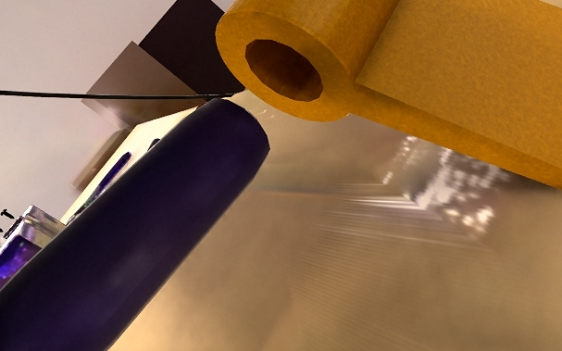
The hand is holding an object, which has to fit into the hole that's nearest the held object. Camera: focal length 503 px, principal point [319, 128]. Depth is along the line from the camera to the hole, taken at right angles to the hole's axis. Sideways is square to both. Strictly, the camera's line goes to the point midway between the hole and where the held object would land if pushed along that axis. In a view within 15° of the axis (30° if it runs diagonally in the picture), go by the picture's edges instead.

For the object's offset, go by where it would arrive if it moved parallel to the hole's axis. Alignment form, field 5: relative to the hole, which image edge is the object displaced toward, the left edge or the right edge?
Left edge
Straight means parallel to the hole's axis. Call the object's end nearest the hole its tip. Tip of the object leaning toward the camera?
No
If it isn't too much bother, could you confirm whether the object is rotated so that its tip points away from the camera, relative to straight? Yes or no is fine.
Yes
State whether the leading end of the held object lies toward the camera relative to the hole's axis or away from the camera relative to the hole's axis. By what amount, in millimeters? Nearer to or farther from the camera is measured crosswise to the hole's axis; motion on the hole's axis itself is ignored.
Toward, 3.1 mm
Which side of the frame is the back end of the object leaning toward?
Left
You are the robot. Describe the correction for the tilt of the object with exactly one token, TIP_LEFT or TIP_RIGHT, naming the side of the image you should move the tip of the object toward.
TIP_LEFT
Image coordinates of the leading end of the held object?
[242, 123]
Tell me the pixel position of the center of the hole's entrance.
[283, 72]
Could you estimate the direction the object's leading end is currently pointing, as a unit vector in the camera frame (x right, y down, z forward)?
[0.51, -0.64, 0.57]
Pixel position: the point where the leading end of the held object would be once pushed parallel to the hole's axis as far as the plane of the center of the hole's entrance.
[281, 63]
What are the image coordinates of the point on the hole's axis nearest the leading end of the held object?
[245, 130]
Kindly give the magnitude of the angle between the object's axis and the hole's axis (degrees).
11°
